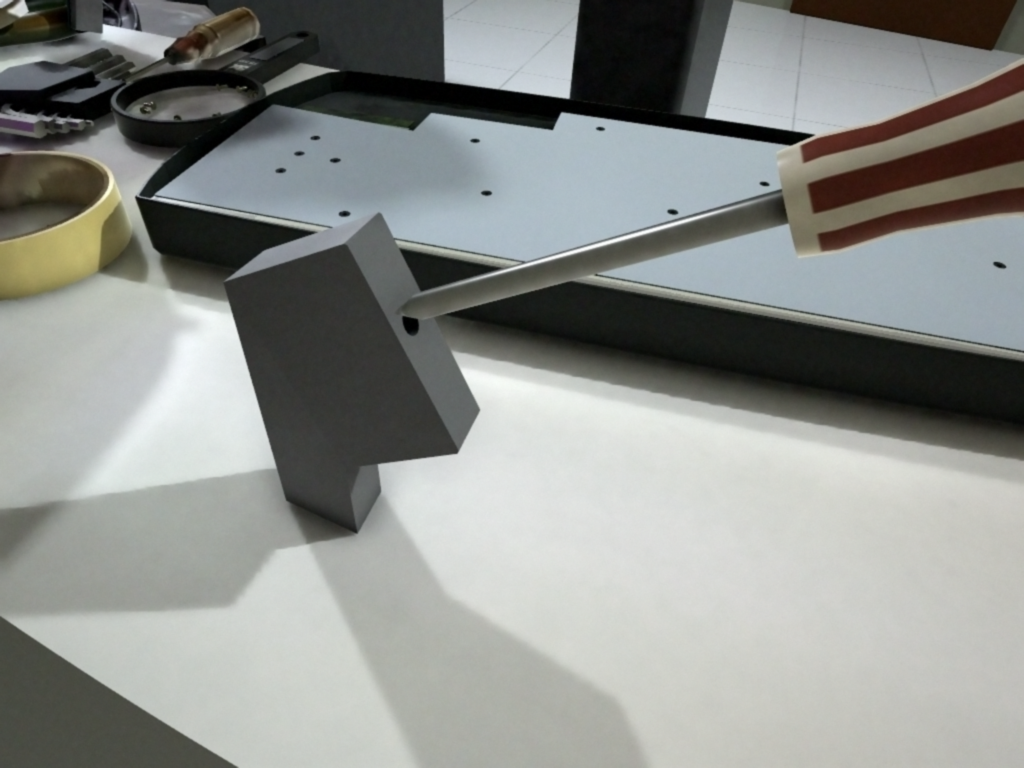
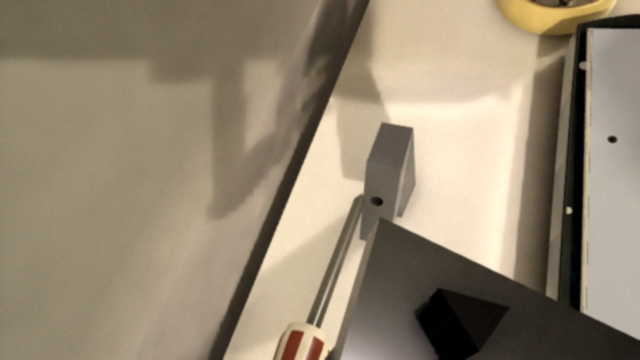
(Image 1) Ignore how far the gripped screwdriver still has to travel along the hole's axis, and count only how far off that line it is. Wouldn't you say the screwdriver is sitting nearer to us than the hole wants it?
Yes
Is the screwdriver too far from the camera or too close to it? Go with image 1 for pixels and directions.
Too close to the camera, by 9 mm.
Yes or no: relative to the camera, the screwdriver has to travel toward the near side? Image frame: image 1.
No
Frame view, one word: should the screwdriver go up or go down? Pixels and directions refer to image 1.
down
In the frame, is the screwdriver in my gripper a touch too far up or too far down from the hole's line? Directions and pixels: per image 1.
up
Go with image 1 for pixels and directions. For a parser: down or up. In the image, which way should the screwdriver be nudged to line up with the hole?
down
